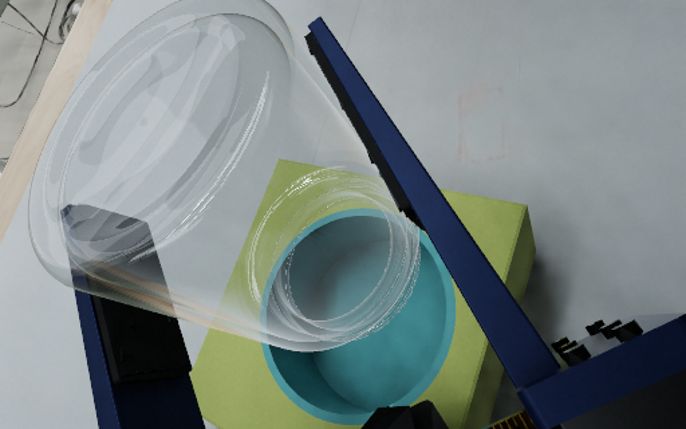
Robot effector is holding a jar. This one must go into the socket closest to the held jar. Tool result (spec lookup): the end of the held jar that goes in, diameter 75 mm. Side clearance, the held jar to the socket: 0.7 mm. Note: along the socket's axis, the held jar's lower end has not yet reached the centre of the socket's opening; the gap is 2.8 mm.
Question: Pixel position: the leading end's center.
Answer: (347, 264)

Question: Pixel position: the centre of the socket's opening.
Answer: (348, 307)

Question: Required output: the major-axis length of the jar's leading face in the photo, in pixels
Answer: 154

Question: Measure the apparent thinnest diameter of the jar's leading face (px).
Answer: 130

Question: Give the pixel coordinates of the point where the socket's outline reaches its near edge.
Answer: (437, 354)

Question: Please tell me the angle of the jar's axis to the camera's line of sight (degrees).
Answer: 33

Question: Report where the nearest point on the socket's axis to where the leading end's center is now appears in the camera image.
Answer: (345, 306)

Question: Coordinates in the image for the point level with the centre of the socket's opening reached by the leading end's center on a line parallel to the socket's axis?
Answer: (350, 265)

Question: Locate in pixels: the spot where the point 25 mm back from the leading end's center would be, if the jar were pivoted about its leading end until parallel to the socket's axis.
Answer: (318, 246)

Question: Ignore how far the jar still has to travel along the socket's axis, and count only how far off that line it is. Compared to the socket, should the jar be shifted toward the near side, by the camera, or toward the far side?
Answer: Toward the near side, 7.3 mm.

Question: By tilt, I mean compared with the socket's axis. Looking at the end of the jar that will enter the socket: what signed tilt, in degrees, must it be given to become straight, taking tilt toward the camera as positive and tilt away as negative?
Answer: -4°

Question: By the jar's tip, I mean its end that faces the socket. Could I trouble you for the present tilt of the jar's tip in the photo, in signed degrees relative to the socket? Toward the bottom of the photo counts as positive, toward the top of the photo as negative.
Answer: +3°

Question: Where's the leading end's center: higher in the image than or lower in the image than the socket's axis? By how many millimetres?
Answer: 15.2 mm higher

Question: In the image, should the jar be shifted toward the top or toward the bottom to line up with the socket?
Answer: Toward the bottom
